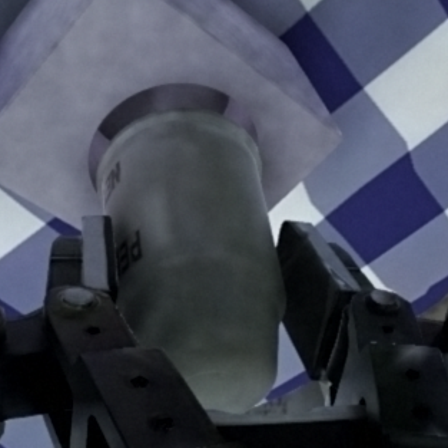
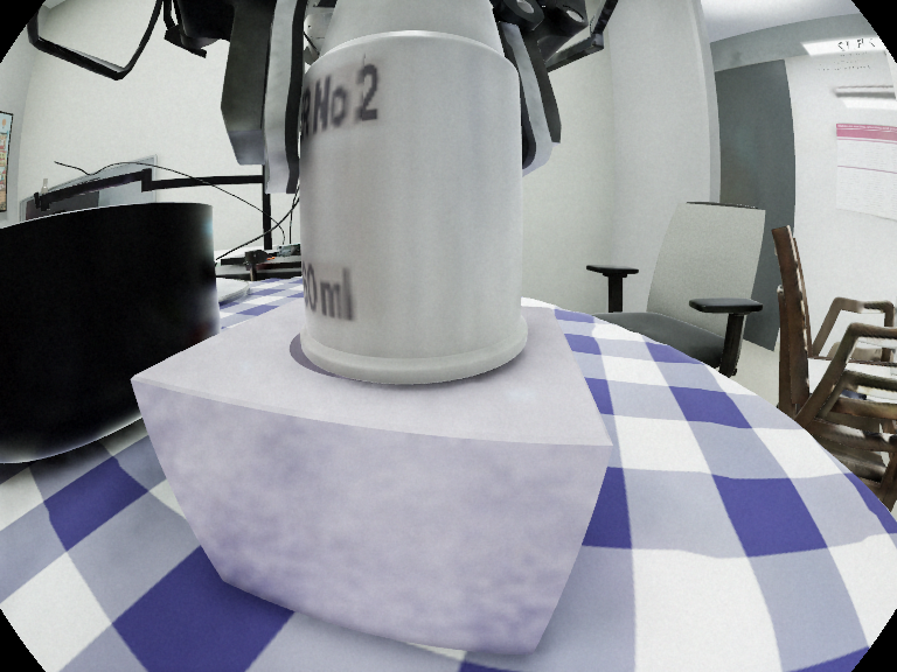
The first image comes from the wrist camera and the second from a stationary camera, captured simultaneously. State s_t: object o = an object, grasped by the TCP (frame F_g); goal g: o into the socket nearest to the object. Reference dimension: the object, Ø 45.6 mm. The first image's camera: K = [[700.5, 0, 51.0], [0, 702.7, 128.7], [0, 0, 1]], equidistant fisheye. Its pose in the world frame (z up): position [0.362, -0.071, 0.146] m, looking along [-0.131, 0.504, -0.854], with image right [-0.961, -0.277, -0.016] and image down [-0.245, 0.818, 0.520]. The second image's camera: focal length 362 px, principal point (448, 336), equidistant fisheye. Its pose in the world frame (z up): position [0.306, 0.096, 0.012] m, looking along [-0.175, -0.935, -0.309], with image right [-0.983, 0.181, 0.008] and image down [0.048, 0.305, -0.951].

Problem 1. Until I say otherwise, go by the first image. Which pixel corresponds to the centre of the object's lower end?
(179, 176)
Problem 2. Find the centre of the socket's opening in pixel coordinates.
(174, 160)
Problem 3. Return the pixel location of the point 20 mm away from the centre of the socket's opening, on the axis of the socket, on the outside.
(184, 204)
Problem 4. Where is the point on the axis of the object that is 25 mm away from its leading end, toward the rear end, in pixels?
(188, 239)
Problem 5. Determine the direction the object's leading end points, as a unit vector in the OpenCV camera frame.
[0.05, -0.56, 0.82]
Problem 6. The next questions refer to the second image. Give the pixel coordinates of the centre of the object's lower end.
(413, 330)
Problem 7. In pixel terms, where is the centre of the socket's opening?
(400, 334)
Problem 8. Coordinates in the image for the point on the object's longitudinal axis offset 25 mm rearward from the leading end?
(411, 206)
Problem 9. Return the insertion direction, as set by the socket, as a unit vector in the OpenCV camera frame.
[-0.01, 0.95, 0.31]
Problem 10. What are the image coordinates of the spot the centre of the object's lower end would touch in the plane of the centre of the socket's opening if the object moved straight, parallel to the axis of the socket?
(413, 339)
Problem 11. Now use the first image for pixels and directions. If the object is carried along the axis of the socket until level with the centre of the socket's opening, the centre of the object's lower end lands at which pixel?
(178, 172)
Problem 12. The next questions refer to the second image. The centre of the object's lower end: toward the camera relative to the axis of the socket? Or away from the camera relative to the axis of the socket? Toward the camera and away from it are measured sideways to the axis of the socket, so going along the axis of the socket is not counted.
toward
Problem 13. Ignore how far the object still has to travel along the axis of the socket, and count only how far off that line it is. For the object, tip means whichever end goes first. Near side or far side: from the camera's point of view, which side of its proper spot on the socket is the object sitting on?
Near side
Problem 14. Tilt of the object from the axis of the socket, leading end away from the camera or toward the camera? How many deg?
away, 3.4 deg
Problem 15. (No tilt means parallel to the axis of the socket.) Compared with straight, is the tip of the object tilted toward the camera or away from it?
The tip is tilted 3.4° away from the camera.
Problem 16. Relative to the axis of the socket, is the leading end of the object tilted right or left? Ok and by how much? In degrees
right, 0.7 deg
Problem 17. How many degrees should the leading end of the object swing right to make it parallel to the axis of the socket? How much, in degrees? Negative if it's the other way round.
-0.7
